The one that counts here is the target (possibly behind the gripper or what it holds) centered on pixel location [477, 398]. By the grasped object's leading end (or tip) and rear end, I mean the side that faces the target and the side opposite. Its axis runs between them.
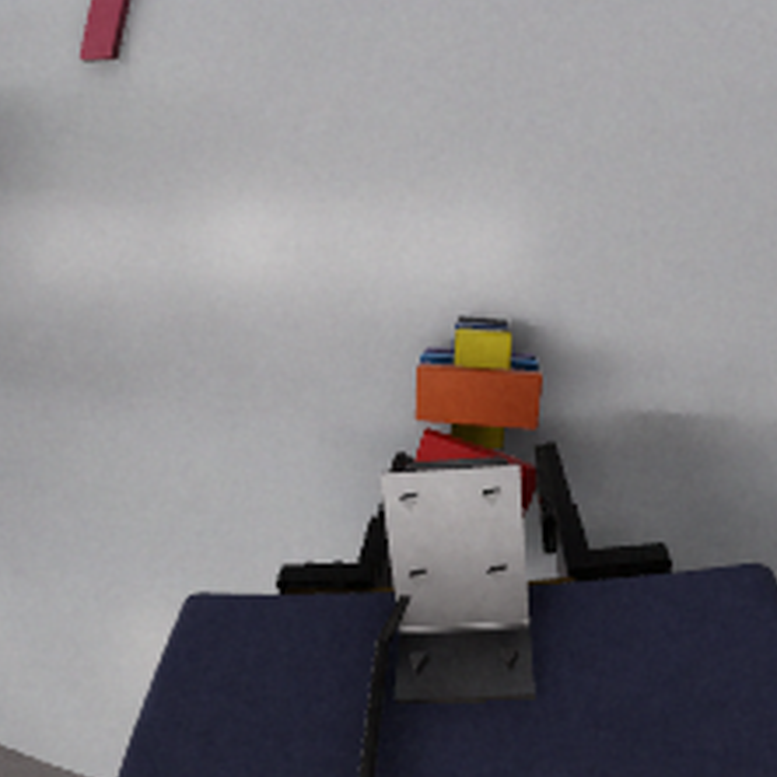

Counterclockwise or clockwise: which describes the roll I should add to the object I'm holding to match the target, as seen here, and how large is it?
Counterclockwise, 15.4°.
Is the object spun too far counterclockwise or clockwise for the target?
Clockwise
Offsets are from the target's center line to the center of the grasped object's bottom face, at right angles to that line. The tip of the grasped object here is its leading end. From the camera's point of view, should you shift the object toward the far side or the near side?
The near side
